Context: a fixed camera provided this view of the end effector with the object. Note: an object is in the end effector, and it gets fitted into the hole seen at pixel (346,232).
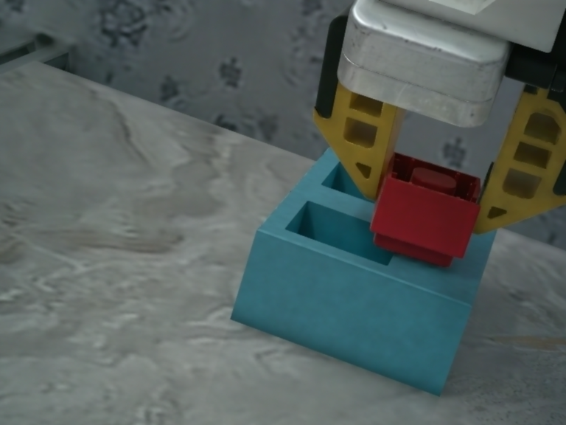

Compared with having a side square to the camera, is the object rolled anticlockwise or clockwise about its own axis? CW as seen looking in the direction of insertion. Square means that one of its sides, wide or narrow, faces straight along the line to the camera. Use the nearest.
Anticlockwise
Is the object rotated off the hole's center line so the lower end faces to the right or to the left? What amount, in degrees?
0 degrees
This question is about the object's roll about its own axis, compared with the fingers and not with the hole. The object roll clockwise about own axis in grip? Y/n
No
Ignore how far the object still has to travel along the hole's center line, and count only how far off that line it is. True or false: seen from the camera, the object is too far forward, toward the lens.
False
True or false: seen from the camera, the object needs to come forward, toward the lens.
True
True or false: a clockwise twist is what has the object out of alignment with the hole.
False
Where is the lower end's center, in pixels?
[412, 244]
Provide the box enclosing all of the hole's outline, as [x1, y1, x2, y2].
[284, 200, 404, 266]
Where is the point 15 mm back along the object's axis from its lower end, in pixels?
[426, 203]
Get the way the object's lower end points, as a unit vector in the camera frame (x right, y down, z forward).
[-0.27, 0.90, 0.33]
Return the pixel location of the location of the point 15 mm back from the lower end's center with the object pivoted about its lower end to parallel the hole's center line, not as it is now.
[426, 203]
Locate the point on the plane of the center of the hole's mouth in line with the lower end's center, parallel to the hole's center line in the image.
[411, 248]
